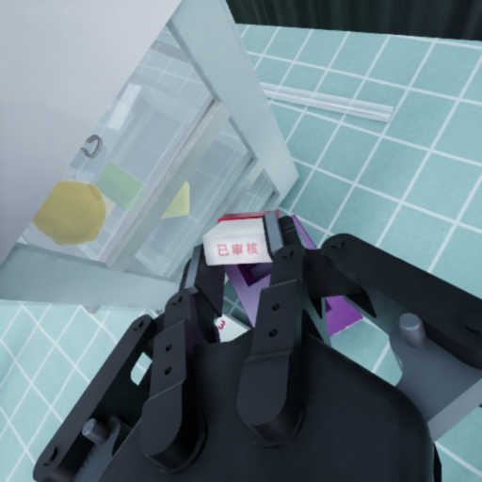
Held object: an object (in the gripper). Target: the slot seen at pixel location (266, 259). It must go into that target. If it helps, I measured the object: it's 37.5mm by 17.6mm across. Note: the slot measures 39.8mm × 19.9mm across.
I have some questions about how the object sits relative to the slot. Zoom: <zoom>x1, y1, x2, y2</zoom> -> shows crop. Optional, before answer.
<zoom>160, 150, 380, 370</zoom>
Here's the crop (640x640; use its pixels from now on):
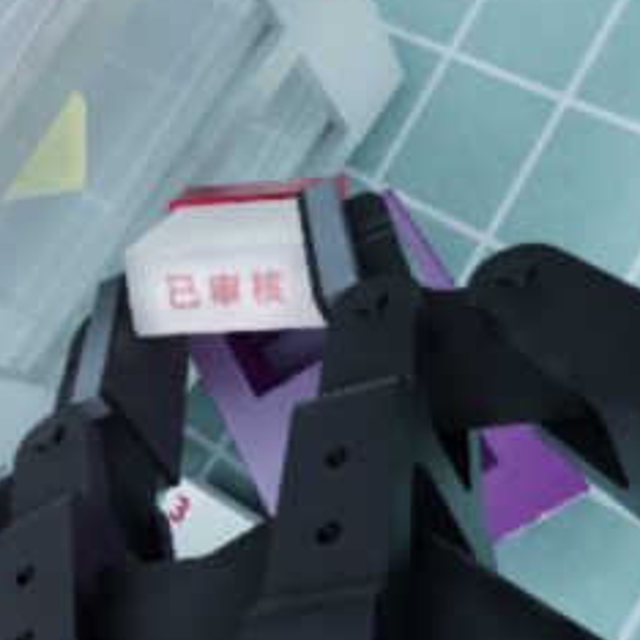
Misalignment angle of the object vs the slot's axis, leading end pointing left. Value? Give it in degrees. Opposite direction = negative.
+10
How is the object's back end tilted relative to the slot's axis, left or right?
Right
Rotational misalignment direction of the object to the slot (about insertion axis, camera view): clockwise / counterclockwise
clockwise
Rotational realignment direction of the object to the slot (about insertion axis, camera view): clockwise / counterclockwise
counterclockwise
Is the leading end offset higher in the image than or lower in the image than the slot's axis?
Higher
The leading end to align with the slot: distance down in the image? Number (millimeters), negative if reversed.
+22.9
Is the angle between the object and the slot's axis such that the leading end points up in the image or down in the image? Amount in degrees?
28 degrees up
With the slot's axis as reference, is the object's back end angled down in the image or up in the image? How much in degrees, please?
28 degrees down
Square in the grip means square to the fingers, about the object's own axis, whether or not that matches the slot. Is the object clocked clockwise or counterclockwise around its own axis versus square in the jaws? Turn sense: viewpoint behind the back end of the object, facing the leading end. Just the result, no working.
Clockwise
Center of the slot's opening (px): (307,319)
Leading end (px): (269,218)
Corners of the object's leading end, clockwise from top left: (187,187), (347,174), (352,249), (195,259)
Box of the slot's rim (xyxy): [219, 238, 403, 399]
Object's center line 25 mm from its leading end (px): (255,240)
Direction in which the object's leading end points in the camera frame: [0.15, -0.23, 0.96]
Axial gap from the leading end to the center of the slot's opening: 8.4 mm
